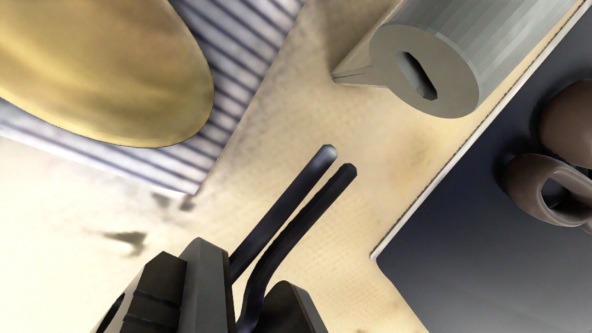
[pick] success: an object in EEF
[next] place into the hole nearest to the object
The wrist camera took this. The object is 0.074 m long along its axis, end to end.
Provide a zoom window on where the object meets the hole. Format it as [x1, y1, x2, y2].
[210, 0, 540, 330]
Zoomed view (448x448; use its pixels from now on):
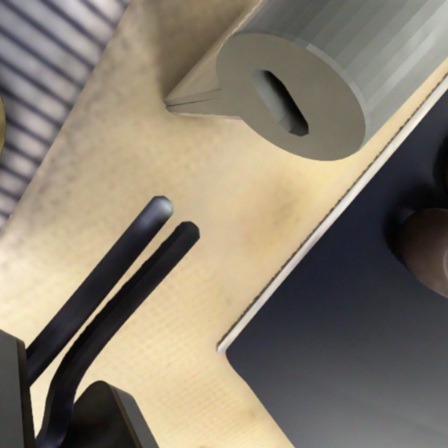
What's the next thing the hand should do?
Tilt the object's rear end 4° away from the camera, pivoting on its leading end. Move the object 2 mm toward the camera. Then push it straight in.
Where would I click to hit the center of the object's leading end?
(182, 212)
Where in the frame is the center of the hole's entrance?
(280, 104)
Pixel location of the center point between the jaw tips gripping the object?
(31, 433)
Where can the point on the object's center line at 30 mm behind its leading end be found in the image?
(66, 343)
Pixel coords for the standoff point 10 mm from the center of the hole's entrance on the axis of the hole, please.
(237, 151)
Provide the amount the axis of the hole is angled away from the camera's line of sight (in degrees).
61°
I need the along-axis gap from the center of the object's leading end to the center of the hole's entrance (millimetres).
23 mm
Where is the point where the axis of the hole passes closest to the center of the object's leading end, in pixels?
(182, 210)
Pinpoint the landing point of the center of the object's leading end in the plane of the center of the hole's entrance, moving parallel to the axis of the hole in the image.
(275, 110)
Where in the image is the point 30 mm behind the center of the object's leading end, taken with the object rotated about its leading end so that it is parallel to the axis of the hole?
(67, 338)
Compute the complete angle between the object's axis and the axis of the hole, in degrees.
4°
